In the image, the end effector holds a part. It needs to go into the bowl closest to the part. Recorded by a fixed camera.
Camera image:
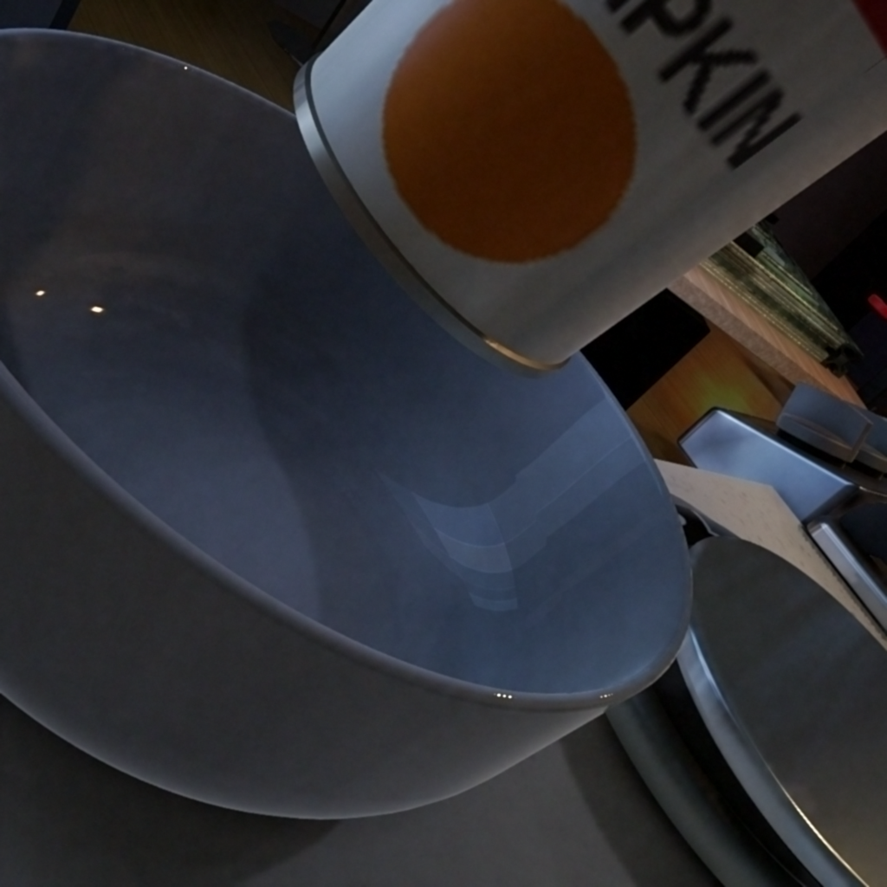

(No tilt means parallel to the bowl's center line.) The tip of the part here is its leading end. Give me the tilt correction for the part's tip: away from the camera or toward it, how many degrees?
Toward the camera, 3°
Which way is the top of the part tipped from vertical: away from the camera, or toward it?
toward
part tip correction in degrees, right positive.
10
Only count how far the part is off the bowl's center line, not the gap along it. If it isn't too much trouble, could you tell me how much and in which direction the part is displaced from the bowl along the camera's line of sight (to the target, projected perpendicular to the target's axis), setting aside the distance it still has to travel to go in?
7.3 mm away from the camera
